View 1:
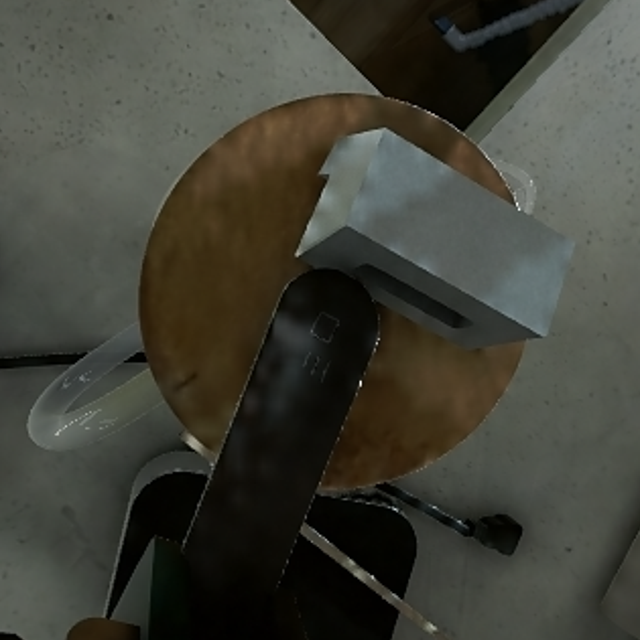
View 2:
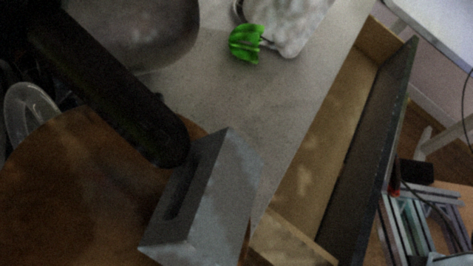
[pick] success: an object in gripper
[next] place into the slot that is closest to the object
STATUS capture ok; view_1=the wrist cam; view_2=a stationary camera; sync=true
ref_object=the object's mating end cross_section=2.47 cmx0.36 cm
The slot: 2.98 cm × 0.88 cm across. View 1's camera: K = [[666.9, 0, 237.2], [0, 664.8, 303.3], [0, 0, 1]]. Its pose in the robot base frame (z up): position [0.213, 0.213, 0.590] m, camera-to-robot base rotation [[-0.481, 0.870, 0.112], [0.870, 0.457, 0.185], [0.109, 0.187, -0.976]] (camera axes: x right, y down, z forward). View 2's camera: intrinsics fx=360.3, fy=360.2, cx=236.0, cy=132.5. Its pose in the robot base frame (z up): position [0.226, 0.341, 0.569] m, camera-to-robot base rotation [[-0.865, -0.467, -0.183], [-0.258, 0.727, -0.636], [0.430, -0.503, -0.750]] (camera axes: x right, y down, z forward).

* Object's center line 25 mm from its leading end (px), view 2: (142, 117)
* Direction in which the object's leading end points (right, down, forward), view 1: [0.39, -0.86, 0.33]
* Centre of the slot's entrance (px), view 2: (183, 185)
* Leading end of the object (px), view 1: (346, 276)
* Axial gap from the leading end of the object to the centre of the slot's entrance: 0.10 cm
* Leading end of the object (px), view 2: (185, 157)
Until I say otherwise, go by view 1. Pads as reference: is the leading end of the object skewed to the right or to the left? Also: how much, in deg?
2° right
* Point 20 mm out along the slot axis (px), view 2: (143, 153)
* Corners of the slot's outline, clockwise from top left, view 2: (189, 158), (203, 152), (176, 218), (160, 221)
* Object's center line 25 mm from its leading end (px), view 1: (307, 373)
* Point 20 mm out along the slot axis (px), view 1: (383, 377)
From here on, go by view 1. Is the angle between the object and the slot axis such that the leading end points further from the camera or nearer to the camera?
Further
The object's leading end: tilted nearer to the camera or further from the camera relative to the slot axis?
Further
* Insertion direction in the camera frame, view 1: [0.40, -0.87, 0.28]
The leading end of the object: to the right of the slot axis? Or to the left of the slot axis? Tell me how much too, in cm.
1.56 cm left
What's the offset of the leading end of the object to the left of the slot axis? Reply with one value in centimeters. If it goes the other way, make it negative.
1.56
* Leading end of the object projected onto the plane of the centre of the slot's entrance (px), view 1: (348, 272)
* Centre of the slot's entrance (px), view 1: (413, 297)
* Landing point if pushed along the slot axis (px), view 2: (187, 159)
